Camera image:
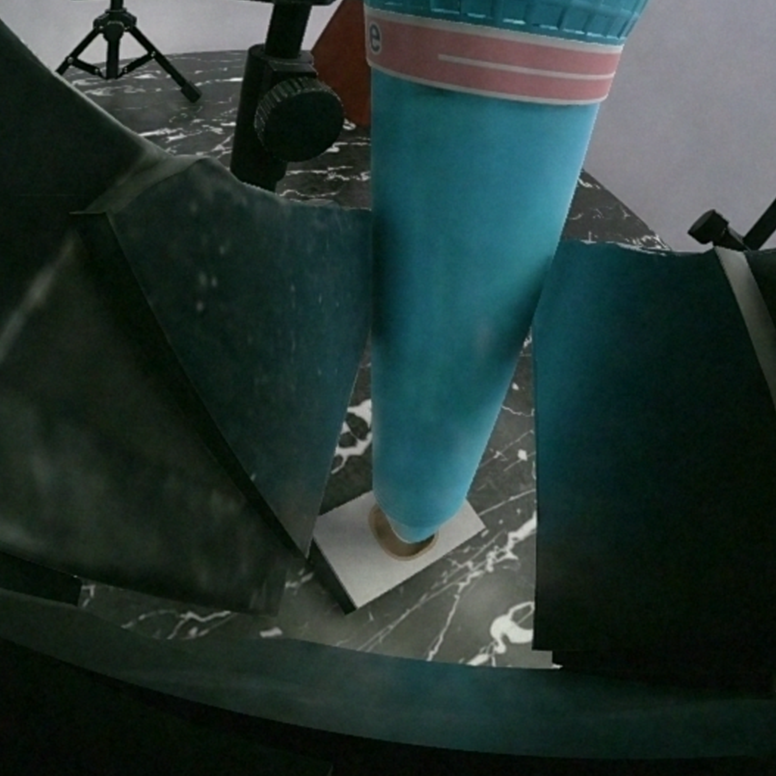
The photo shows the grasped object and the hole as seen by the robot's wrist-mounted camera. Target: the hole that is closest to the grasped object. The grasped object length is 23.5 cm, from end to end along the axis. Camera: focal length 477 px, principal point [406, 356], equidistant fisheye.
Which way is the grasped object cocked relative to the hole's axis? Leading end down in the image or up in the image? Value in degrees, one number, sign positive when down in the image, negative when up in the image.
3

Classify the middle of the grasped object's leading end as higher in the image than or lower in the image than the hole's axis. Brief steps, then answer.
Leading end at [412, 525], hole at [404, 525]
Gap along the axis ≈ 10.0 mm
Pushed straight in, it lands at [404, 532]
Its miss has a component of 6.4 px down in the image
Scale that way ≈ 2.19 px/mm
Offset = 6.4 / 2.19 = 2.9 mm
=> Lower

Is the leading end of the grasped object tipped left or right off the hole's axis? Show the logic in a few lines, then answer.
Leading end at [412, 525]
50 mm back along its center line: [423, 466]
If it were straight, that would be at [464, 476]
The difference has a component of 38.5 px left
At about 2.92 px/mm, that's 38.5 / 2.92 = 13.2 mm
Its tail end leans asin(13.2 / 50) = 15° that way, so its leading end points right
=> Right

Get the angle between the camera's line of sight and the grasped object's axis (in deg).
22

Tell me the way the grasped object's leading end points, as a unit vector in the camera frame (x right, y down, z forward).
[-0.06, 0.67, 0.74]

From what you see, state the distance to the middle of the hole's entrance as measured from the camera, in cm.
20.7 cm

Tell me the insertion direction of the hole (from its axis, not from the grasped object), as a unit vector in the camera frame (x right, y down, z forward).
[-0.32, 0.60, 0.73]
